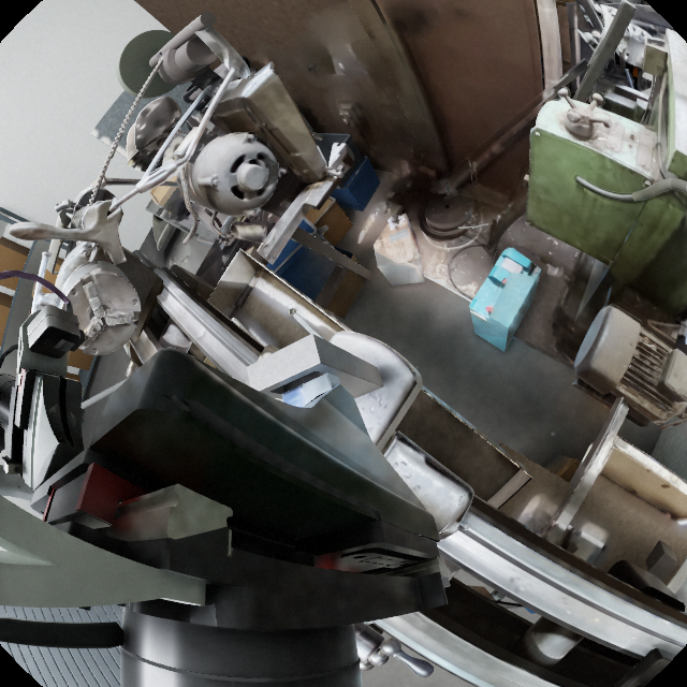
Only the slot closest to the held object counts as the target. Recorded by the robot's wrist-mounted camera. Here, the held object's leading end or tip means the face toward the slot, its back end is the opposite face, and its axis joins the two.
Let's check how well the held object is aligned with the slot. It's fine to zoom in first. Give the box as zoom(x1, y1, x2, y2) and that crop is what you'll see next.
zoom(250, 300, 380, 430)
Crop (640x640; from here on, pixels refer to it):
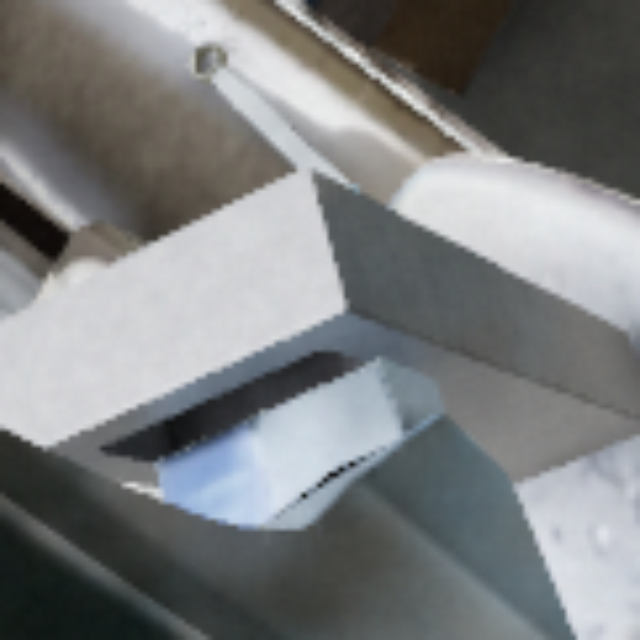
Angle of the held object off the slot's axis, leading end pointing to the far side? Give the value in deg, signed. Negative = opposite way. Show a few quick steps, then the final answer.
If it were straight, the held object would be seen about 73° from end-on
It's seen about 71° from end-on
Its back end leans 73 - 71 = 2° to the near side, so its leading end points to the far side
Final answer: 2
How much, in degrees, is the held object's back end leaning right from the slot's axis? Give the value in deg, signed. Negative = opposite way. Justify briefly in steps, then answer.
Leading end at (294, 421)
10 mm back along its center line: (319, 508)
If it were straight, that would be at (318, 509)
The difference has a component of 1.1 px right
At about 9.65 px/mm, that's 1.1 / 9.65 = 0.1 mm
Its back end leans asin(0.1 / 10) = 1° that way, so its leading end points left
Final answer: 1
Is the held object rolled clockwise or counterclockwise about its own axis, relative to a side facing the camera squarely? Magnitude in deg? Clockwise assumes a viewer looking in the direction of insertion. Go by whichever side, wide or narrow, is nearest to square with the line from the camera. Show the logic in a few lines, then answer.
Across its leading end, its midline runs from (187, 468) to (410, 369)
Square to the camera, that would run from (163, 455) to (425, 386)
So it's rolled about 27° counterclockwise
Final answer: counterclockwise, 27°
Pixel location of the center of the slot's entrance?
(243, 412)
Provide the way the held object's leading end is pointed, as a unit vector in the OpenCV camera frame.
[-0.28, -0.86, 0.41]
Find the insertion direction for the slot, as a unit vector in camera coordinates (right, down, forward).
[-0.27, -0.88, 0.39]
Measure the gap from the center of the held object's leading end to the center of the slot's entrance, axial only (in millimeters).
2.8 mm
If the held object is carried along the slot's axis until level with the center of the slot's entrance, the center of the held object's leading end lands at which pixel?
(288, 397)
